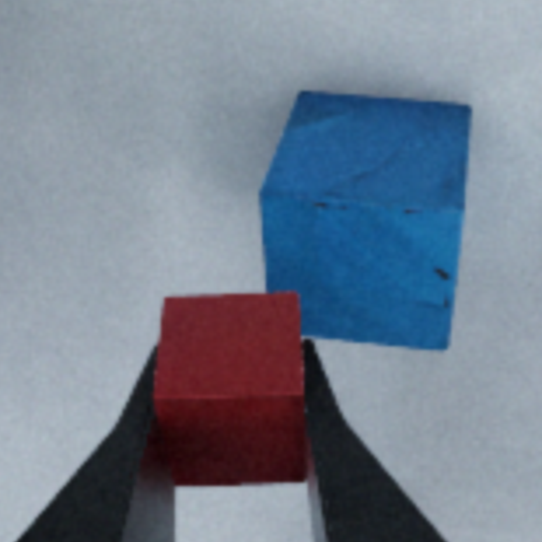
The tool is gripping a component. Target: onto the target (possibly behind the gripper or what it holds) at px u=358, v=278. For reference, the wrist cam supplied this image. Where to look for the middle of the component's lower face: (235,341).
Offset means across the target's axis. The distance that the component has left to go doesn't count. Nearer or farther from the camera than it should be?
nearer
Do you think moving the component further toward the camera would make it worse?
Yes
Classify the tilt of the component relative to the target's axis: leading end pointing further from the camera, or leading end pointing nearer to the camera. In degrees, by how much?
Further, 3.5 deg
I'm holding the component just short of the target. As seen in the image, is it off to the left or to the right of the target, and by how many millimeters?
To the left, 23.9 mm
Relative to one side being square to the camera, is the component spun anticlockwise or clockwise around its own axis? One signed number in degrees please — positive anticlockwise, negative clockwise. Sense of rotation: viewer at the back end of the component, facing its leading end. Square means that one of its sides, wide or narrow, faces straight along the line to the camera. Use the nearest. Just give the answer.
4.6
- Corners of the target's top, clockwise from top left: (256,190), (465,210), (449,354), (268,334)
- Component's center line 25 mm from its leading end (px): (235,430)
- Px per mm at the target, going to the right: 4.0
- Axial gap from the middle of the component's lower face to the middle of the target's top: 35.7 mm
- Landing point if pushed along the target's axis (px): (271,238)
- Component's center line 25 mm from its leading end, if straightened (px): (205,429)
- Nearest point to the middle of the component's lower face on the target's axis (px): (335,384)
